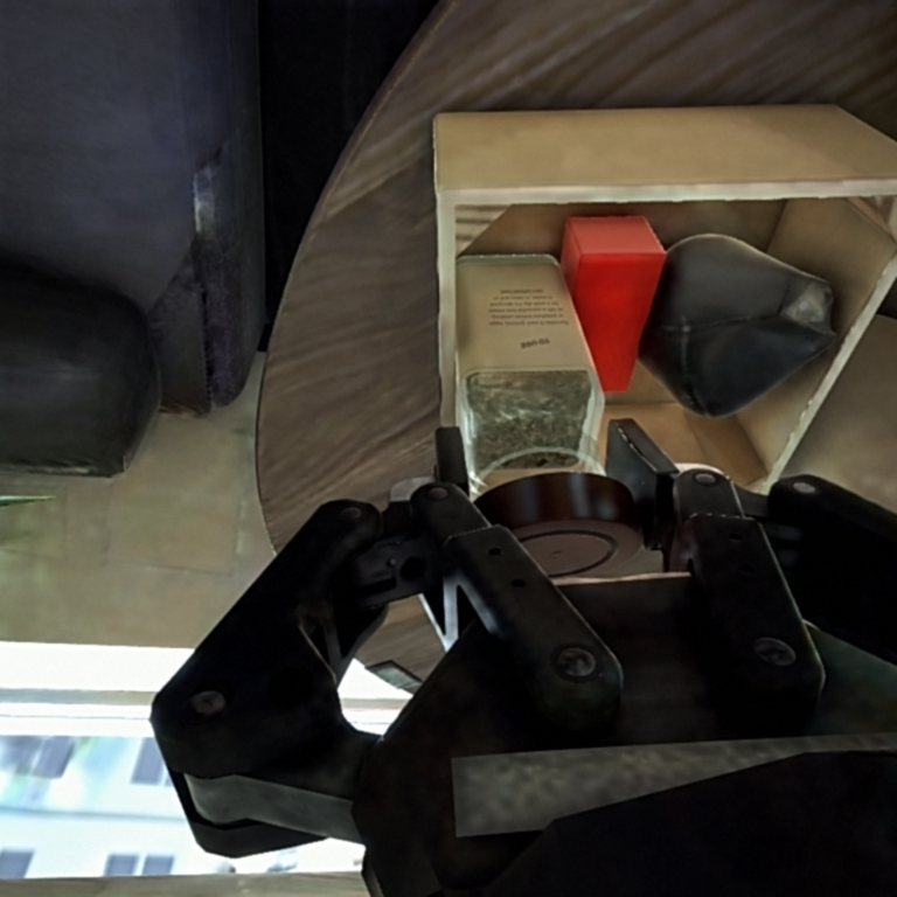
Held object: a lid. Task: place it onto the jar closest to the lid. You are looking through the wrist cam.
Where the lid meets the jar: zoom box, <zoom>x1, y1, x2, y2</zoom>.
<zoom>400, 360, 680, 640</zoom>
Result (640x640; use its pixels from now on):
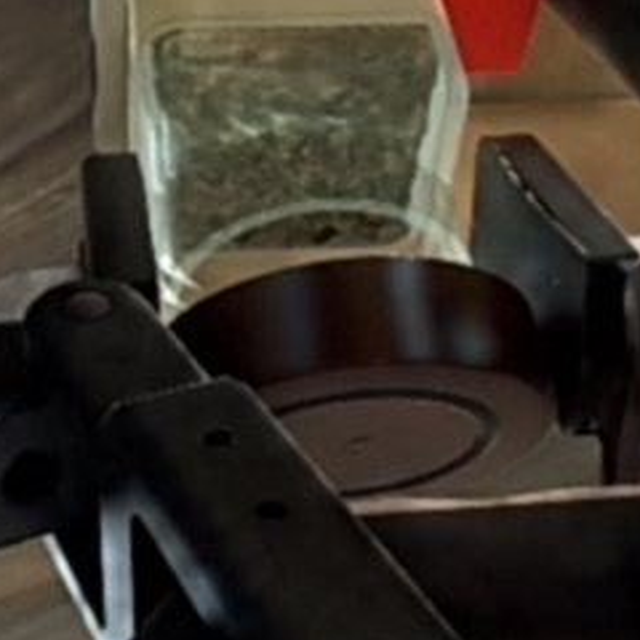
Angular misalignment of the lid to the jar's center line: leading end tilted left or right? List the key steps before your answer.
Leading end at (338, 349)
10 mm back along its center line: (351, 429)
If it were straight, that would be at (352, 420)
The difference has a component of 2.7 px left
At about 9.04 px/mm, that's 2.7 / 9.04 = 0.3 mm
Its back end leans asin(0.3 / 10) = 2° that way, so its leading end points right
Answer: Right
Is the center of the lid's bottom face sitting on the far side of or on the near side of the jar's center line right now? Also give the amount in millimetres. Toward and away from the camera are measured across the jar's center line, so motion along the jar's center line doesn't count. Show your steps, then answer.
Leading end at (338, 349), jar at (317, 308)
Gap along the axis ≈ 8.8 mm
Pushed straight on, it lands at (327, 292)
Its miss has a component of 14.3 px to the near side
Scale that way ≈ 5.23 px/mm
Offset = 14.3 / 5.23 = 2.7 mm
Answer: 2.7 mm to the near side
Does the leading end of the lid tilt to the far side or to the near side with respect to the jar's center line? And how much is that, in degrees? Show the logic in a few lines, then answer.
If it were straight, the lid would be seen about 53° from end-on
It's seen about 65° from end-on
Its back end leans 65 - 53 = 12° to the far side, so its leading end points to the near side
Answer: 12° to the near side
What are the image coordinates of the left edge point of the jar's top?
(162, 336)
